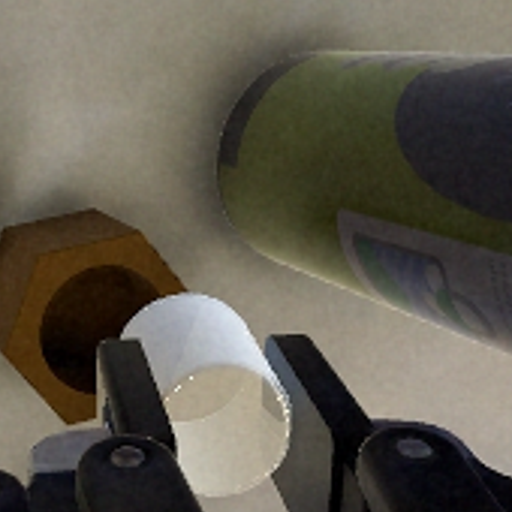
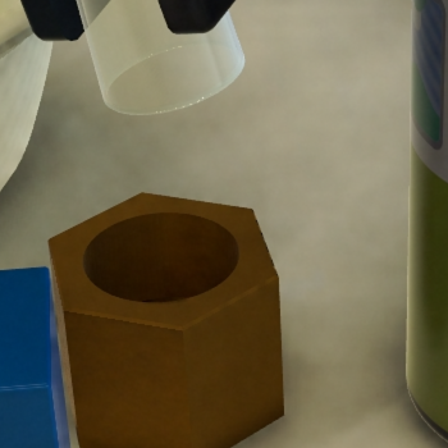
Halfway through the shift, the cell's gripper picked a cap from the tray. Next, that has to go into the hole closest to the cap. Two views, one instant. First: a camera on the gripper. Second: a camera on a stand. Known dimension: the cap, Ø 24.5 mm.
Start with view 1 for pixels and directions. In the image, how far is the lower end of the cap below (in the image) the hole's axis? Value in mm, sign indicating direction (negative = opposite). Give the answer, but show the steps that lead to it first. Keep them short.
Leading end at (184, 360), hole at (104, 330)
Gap along the axis ≈ 34.6 mm
Pushed straight in, it lands at (118, 312)
Its miss has a component of 17.1 px up in the image
Scale that way ≈ 4.69 px/mm
Offset = 17.1 / 4.69 = 3.6 mm
Answer: -3.6
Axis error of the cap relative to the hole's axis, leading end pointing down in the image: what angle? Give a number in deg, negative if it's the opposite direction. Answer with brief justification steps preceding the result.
Leading end at (184, 360)
30 mm back along its center line: (220, 427)
If it were straight, that would be at (262, 418)
The difference has a component of 7.0 px down in the image
At about 6.36 px/mm, that's 7.0 / 6.36 = 1.1 mm
Its rear end leans asin(1.1 / 30) = 2° that way, so its leading end points up in the image
Answer: -2
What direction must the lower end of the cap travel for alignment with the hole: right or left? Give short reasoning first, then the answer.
Leading end at (184, 360), hole at (104, 330)
Gap along the axis ≈ 34.6 mm
Pushed straight in, it lands at (118, 312)
Its miss has a component of 14.0 px right
Scale that way ≈ 4.61 px/mm
Offset = 14.0 / 4.61 = 3.0 mm
Answer: left
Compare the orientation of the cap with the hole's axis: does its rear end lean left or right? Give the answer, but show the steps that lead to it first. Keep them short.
Leading end at (184, 360)
30 mm back along its center line: (220, 427)
If it were straight, that would be at (262, 418)
The difference has a component of 40.5 px left
At about 6.22 px/mm, that's 40.5 / 6.22 = 6.5 mm
Its rear end leans asin(6.5 / 30) = 13° that way, so its leading end points right
Answer: left
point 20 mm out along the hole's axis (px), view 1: (138, 358)
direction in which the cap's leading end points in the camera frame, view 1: [-0.04, -0.28, 0.96]
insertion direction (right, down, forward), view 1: [-0.25, -0.23, 0.94]
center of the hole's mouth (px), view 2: (161, 256)
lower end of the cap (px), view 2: (173, 78)
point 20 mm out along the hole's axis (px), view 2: (153, 159)
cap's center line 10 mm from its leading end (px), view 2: (157, 24)
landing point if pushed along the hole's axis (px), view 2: (186, 249)
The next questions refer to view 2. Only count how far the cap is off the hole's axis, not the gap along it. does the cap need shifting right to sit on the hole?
no
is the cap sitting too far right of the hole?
yes
